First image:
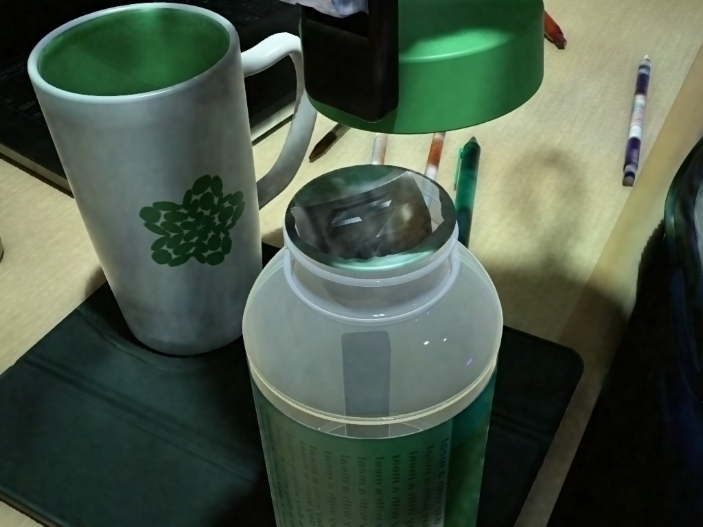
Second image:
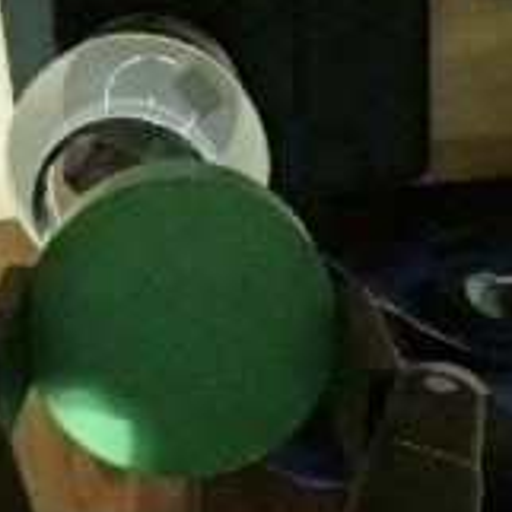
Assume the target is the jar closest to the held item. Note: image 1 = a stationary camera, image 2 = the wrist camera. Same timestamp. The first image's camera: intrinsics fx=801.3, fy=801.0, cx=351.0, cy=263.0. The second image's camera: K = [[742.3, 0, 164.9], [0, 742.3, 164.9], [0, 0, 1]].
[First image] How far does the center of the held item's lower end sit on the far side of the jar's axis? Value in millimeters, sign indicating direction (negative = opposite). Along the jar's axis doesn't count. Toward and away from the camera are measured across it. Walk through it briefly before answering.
The first image: leading end at [422, 77], jar at [370, 211]
The second image: leading end at [179, 300], jar at [125, 208]
Let g be the gap along the axis, d the offset away from the first image's camera, and s the offset to the right in the first image
s ≈ 14.2 mm
In the first image it looks 33.9 mm out along the axis: 0.79 g + 0.61 d - 0.02 s = 33.9
In the second image it looks 15.9 mm out along the axis: 0.32 g - 0.69 d + 0.65 s = 15.9
Solving: g = 37.4 mm, d = 7.7 mm
=> 7.7
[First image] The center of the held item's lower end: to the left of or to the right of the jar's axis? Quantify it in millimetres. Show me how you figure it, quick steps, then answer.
Leading end at [422, 77], jar at [370, 211]
Gap along the axis ≈ 37.3 mm
Pushed straight on, it lands at [420, 194]
Its miss has a component of 50.1 px right
Scale that way ≈ 3.52 px/mm
Offset = 50.1 / 3.52 = 14.2 mm
=> right, 14.2 mm
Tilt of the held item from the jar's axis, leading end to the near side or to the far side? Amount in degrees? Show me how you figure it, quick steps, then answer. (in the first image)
Leading end at [422, 77]
10 mm back along its center line: [420, 40]
If it were straight, that would be at [423, 41]
The difference has a component of 1.1 px to the far side
At about 1.83 px/mm, that's 1.1 / 1.83 = 0.6 mm
Its rear end leans asin(0.6 / 10) = 3° that way, so its leading end points to the near side
=> near side, 3°
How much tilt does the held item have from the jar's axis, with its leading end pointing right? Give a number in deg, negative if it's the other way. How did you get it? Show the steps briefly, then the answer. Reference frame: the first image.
Leading end at [422, 77]
10 mm back along its center line: [420, 40]
If it were straight, that would be at [423, 41]
The difference has a component of 2.8 px left
At about 4.03 px/mm, that's 2.8 / 4.03 = 0.7 mm
Its rear end leans asin(0.7 / 10) = 4° that way, so its leading end points right
=> 4
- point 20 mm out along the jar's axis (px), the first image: [368, 151]
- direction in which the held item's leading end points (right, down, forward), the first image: [0.10, 0.79, 0.61]
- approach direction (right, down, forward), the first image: [0.04, 0.75, 0.66]
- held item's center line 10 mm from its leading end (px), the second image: [179, 318]
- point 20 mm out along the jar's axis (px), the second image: [119, 235]
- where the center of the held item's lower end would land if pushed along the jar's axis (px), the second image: [180, 238]
